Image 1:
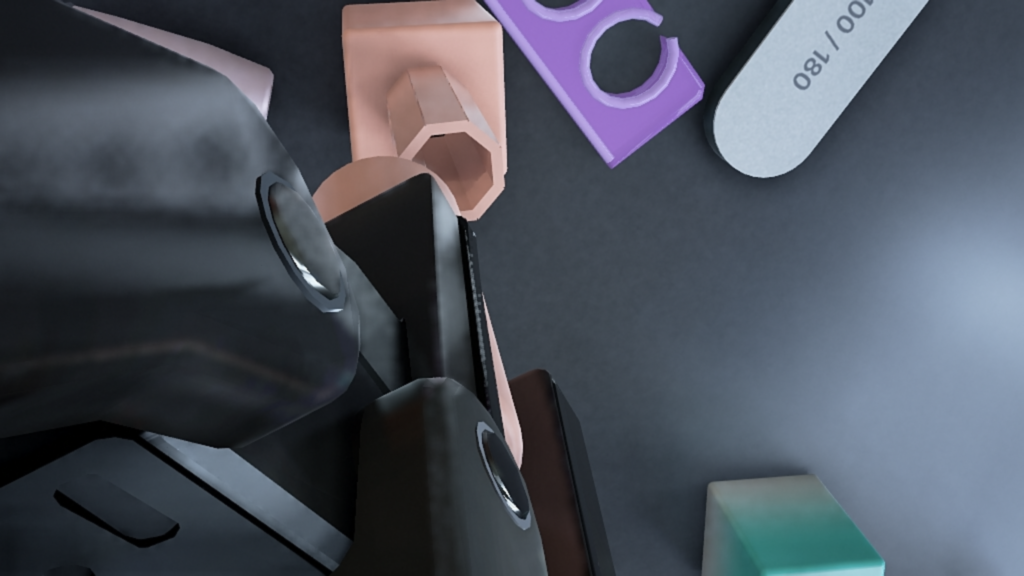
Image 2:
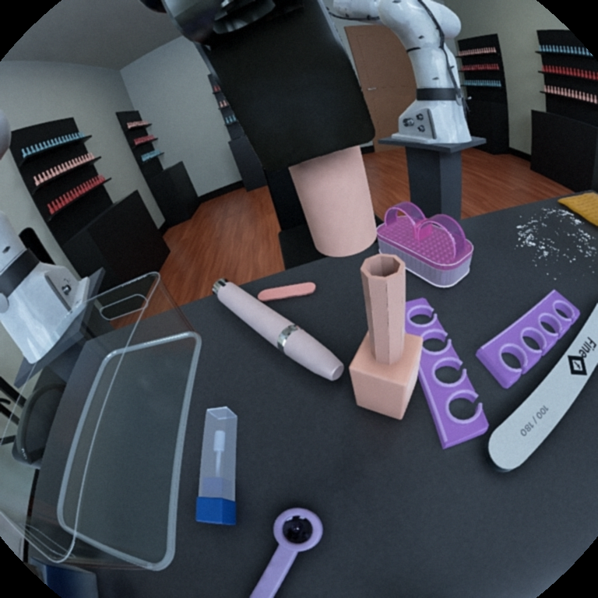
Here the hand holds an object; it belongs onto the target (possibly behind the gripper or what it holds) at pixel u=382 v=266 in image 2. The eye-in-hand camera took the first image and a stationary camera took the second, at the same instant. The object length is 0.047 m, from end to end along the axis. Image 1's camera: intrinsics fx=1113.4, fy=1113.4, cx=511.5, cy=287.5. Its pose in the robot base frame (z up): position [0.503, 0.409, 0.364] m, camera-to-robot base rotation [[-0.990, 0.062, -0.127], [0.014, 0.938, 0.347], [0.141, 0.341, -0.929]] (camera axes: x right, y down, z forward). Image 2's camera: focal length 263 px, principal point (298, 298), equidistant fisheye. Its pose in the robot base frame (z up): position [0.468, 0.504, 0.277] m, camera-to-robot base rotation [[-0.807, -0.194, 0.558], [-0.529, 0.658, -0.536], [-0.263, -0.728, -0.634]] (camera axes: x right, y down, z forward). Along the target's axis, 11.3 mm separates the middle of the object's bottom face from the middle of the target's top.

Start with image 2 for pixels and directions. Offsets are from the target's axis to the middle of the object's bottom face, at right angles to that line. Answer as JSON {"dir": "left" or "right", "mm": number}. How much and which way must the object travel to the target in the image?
{"dir": "right", "mm": 9.6}
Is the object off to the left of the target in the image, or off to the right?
It's off to the left.
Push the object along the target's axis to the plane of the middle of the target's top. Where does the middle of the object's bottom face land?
(351, 268)
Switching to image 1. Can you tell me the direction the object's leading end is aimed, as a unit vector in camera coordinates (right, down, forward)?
[-0.16, -0.43, 0.89]
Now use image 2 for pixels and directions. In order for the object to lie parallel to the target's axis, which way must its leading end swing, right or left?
left
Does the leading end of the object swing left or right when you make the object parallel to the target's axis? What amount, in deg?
2° left
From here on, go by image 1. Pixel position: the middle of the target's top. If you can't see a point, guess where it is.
(452, 173)
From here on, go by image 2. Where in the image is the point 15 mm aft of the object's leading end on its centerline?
(333, 189)
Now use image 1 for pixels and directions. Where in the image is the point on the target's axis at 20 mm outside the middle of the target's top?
(469, 219)
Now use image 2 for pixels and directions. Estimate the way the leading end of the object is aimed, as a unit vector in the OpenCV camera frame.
[0.30, 0.65, 0.69]
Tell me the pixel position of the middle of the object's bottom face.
(345, 236)
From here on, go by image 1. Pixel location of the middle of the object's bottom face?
(383, 230)
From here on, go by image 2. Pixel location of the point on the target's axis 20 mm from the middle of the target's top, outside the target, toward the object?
(375, 204)
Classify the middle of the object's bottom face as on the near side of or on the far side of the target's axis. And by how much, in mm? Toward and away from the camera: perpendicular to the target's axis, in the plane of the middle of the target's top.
0.9 mm to the far side
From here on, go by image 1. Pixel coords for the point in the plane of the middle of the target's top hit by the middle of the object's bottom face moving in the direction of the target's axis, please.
(380, 203)
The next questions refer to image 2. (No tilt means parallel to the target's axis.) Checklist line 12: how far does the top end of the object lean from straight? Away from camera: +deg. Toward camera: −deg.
-6°
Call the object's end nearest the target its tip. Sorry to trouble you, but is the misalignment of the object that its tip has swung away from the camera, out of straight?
Yes
